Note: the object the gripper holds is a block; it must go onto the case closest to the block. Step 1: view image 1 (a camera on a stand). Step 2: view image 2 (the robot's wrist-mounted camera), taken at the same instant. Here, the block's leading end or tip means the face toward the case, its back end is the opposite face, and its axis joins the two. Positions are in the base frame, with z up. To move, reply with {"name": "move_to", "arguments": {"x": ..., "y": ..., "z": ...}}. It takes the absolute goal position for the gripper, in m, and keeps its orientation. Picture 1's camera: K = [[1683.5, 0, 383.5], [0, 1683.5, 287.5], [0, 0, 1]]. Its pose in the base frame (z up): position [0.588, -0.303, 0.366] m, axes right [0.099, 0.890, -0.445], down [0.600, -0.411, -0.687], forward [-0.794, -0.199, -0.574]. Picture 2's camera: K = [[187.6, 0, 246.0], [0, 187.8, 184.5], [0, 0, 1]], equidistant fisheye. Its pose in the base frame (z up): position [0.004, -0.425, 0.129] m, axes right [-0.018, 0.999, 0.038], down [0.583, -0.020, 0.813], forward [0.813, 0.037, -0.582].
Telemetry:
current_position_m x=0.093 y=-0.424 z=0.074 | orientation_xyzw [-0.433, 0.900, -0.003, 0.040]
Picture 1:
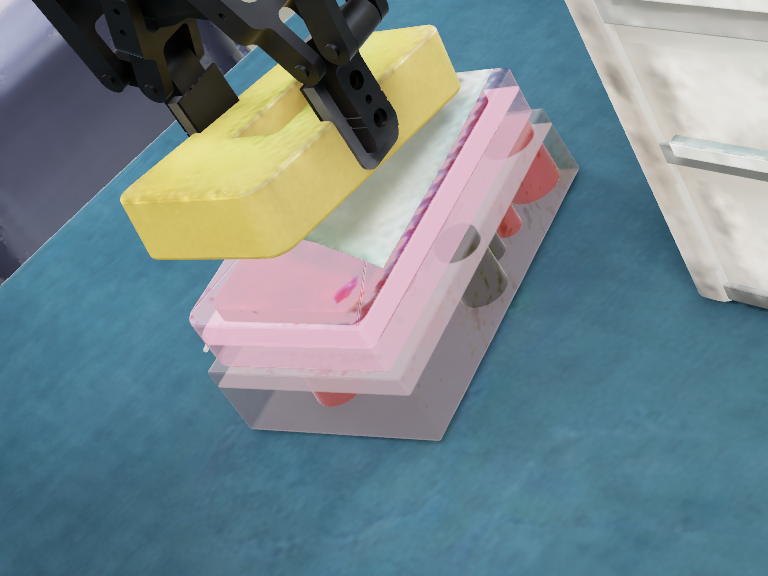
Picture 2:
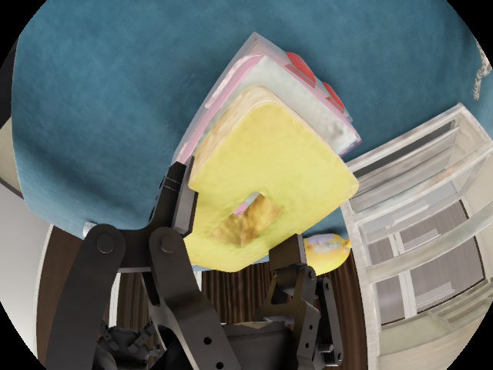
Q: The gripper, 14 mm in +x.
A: {"name": "move_to", "arguments": {"x": 0.107, "y": -0.424, "z": 0.074}}
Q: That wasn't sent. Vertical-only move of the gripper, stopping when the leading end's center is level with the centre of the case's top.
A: {"name": "move_to", "arguments": {"x": 0.093, "y": -0.424, "z": 0.060}}
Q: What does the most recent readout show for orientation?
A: [-0.433, 0.900, -0.003, 0.040]
